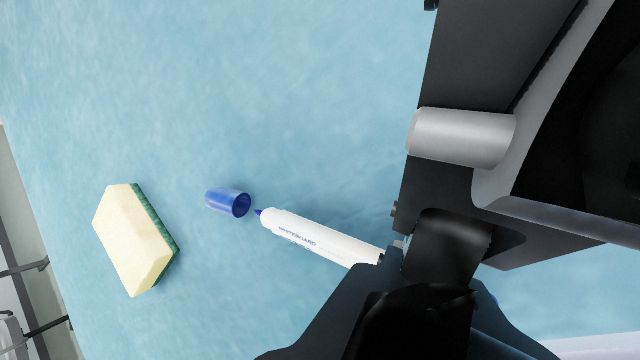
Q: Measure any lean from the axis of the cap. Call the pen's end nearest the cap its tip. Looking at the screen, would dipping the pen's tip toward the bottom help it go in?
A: Yes
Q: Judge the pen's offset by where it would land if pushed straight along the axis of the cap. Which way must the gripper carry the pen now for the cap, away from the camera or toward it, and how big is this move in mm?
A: Away from the camera, 7.1 mm.
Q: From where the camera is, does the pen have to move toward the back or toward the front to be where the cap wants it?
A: back
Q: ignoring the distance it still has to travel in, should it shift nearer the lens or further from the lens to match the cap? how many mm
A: further from the lens, 7.1 mm
